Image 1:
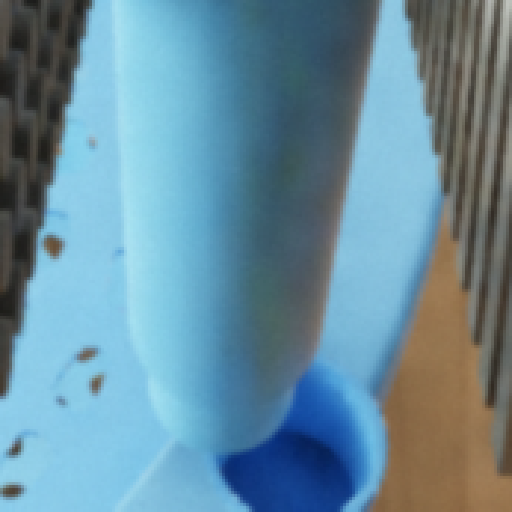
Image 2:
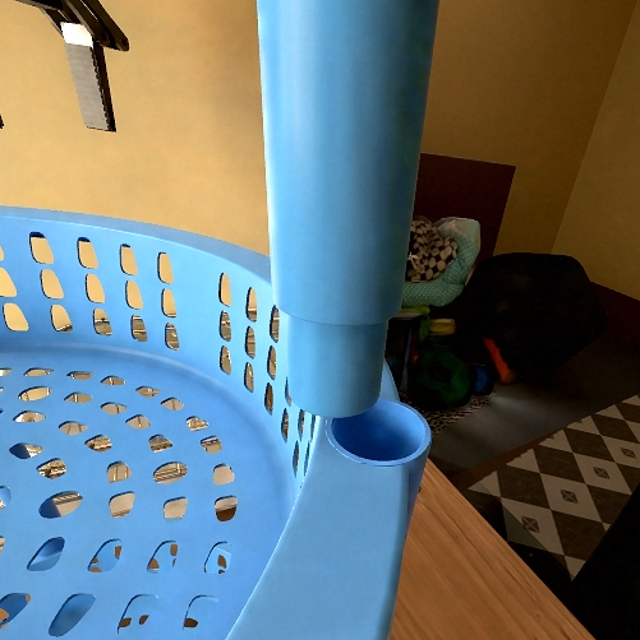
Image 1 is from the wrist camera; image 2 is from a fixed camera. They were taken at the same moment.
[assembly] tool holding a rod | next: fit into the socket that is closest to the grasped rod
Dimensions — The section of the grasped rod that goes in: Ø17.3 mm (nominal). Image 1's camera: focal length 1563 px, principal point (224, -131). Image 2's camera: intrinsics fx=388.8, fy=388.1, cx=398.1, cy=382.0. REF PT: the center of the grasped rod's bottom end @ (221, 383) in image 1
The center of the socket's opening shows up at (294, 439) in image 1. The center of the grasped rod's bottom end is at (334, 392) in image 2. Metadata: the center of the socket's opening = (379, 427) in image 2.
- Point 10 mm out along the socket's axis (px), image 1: (298, 412)
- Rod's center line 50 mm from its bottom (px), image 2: (347, 62)
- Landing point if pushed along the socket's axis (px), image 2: (332, 430)
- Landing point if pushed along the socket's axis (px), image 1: (220, 410)
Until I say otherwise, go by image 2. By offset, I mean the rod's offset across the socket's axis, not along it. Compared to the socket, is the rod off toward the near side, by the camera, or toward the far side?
Toward the near side, 2.1 mm.
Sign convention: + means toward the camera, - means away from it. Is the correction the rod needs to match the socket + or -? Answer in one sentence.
The correction is -.
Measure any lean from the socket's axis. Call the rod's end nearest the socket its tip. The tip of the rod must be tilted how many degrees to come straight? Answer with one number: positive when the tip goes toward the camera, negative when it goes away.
-3°
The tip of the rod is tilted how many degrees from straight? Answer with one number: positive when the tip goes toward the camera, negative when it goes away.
+3°
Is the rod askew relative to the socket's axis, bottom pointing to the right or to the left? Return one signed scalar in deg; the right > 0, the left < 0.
1
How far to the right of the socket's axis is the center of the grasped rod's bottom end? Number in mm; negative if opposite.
-9.5
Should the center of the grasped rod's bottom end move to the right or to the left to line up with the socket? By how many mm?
Right, 9.5 mm
